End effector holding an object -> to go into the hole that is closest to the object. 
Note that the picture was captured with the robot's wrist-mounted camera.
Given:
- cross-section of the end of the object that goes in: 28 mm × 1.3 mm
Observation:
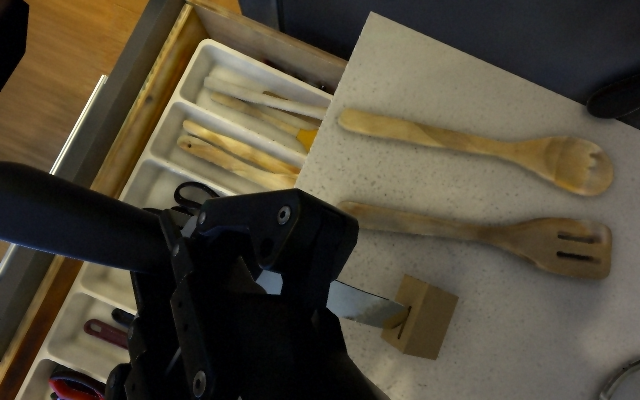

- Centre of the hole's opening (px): (404, 322)
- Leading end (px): (404, 320)
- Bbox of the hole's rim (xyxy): [397, 305, 411, 339]
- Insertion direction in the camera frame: [0.76, 0.39, 0.53]
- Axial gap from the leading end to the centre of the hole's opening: 0.2 mm
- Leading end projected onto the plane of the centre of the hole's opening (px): (404, 320)
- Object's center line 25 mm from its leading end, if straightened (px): (385, 314)
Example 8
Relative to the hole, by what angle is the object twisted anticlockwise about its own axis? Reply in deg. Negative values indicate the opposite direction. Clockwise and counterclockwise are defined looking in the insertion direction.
-21
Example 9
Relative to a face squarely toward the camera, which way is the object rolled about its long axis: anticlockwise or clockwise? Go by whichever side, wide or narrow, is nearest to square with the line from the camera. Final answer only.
Clockwise
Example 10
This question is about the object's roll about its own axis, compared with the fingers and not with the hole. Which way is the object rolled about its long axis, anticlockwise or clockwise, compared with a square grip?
Clockwise
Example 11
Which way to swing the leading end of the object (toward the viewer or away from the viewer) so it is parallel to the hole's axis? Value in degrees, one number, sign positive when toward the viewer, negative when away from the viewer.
0
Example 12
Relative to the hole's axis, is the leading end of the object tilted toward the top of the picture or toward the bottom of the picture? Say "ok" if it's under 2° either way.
ok
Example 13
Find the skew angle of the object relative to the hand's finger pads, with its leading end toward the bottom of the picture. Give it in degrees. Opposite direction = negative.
-1
